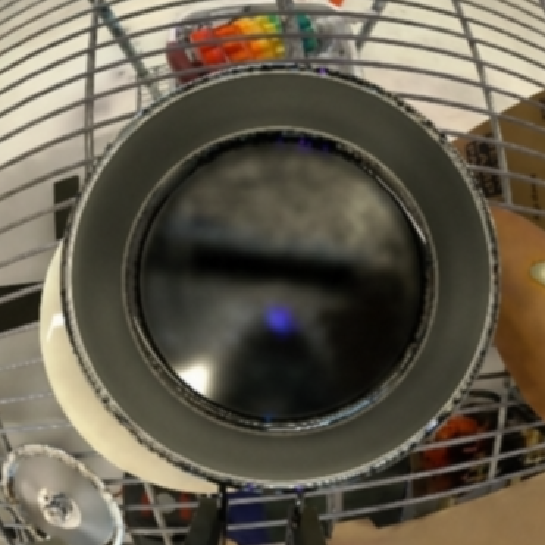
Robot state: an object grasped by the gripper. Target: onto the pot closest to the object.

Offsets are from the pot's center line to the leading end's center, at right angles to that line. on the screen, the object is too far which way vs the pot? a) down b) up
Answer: b

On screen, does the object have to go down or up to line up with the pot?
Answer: Down

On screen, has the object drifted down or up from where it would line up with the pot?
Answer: Up

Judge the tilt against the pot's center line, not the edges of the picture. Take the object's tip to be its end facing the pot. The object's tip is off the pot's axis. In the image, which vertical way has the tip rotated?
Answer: Down

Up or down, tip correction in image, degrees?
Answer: Up 6°

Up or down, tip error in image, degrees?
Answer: Down 6°

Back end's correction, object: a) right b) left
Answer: a

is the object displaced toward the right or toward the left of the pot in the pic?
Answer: toward the right
